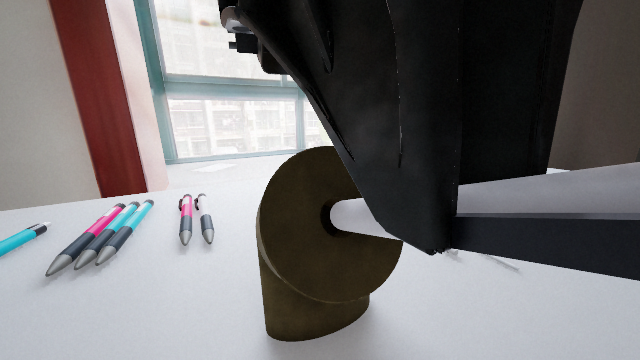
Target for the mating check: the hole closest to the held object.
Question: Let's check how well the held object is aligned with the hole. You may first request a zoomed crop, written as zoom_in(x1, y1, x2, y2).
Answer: zoom_in(290, 170, 390, 270)
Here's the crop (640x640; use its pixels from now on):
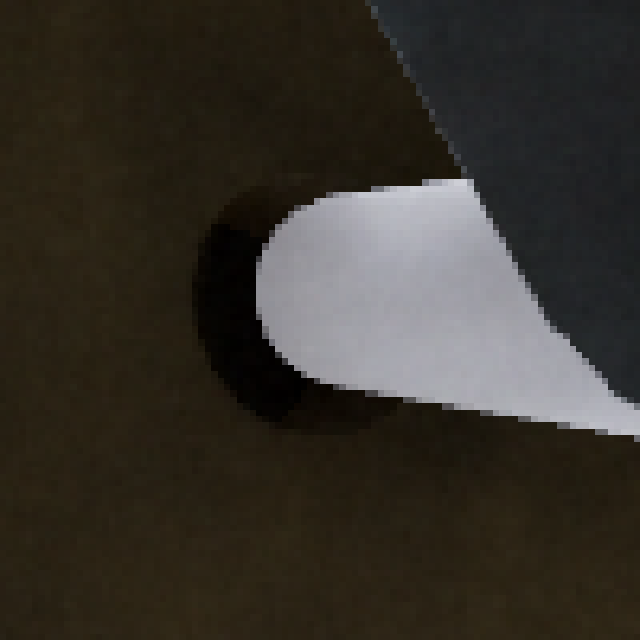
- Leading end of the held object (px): (339, 290)
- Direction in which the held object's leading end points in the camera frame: [-0.32, 0.14, 0.94]
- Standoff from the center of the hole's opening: 3.1 mm
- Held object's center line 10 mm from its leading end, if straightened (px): (424, 262)
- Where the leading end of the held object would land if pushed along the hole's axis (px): (317, 297)
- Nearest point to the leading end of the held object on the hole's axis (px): (341, 292)
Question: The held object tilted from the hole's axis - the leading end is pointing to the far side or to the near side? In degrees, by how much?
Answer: 2 degrees to the far side
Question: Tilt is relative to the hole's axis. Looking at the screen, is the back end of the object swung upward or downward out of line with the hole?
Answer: downward
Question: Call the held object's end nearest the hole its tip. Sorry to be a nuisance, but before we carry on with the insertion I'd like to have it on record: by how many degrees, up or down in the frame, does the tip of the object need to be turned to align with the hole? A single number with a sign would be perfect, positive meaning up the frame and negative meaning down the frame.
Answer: -8°
